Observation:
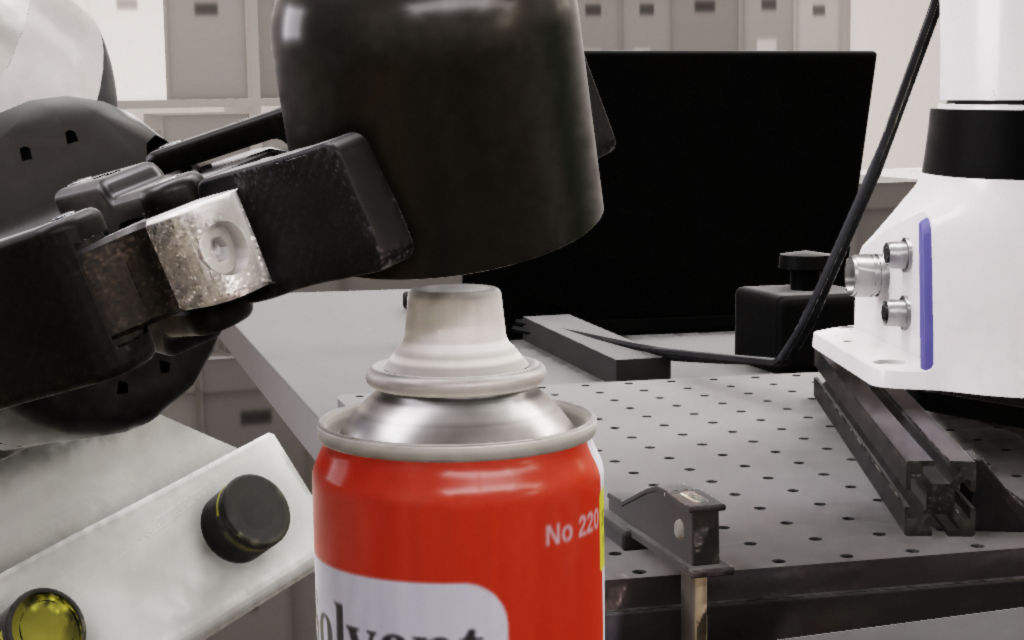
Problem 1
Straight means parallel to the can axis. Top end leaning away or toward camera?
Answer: toward
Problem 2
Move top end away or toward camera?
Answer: away
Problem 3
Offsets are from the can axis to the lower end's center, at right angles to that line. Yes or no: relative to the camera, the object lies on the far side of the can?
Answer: No
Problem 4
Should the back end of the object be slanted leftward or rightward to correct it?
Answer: It should be slanted rightward.
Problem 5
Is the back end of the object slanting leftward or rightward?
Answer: It slants leftward.
